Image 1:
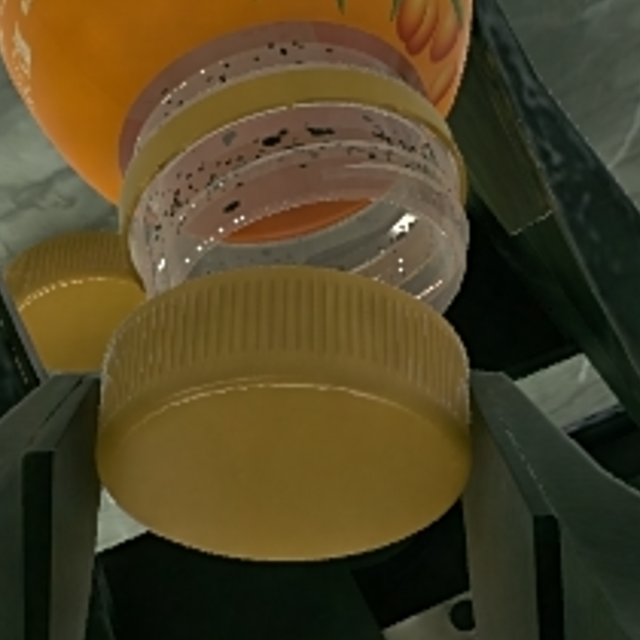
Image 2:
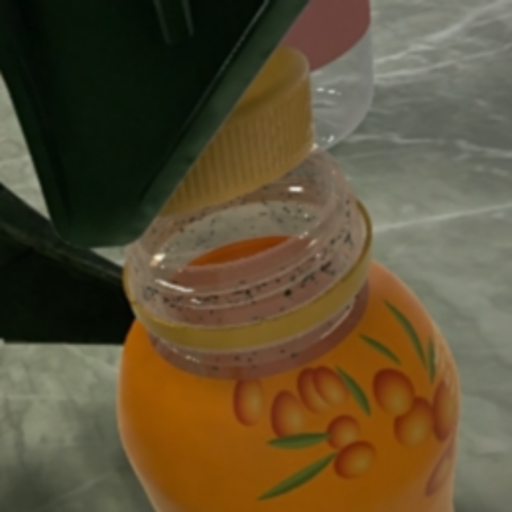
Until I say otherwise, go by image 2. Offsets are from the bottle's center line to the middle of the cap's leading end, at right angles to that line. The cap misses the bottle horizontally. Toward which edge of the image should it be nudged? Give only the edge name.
right

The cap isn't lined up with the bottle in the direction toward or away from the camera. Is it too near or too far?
Too far

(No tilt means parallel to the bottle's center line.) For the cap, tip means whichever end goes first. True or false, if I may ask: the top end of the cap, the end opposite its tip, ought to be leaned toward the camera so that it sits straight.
True

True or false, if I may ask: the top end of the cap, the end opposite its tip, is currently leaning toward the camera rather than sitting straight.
False

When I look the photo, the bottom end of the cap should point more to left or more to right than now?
right
